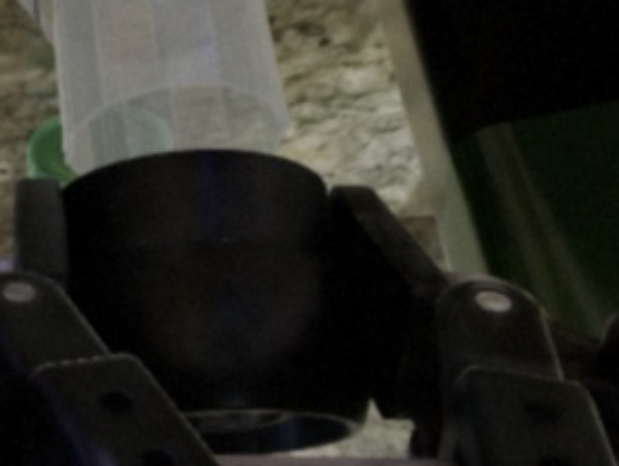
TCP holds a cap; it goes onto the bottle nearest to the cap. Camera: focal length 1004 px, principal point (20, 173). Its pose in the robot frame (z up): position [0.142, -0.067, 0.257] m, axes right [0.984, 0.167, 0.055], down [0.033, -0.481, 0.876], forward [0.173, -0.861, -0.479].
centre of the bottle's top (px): (174, 143)
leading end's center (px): (185, 206)
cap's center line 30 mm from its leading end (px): (200, 380)
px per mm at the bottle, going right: 5.5
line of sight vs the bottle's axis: 61°
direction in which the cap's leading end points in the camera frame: [-0.01, -0.91, 0.40]
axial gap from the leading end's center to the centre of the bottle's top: 15 mm
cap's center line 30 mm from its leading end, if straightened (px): (211, 375)
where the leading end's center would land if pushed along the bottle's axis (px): (174, 130)
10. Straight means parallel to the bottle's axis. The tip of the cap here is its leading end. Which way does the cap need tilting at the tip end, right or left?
Left
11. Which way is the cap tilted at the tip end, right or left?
Right
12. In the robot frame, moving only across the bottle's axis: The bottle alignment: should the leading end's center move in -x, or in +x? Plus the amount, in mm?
+x, 1 mm
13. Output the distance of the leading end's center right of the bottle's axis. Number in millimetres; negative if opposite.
0
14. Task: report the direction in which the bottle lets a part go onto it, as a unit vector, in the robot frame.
[0.00, 0.00, -1.00]
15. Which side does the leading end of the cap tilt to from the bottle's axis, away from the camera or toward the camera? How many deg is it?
toward, 4°
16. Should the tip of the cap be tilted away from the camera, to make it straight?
Yes
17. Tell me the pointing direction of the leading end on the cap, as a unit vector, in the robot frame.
[0.03, 0.09, -1.00]
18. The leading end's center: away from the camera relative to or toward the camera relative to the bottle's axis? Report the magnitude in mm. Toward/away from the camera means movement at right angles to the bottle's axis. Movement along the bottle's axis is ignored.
toward, 5 mm
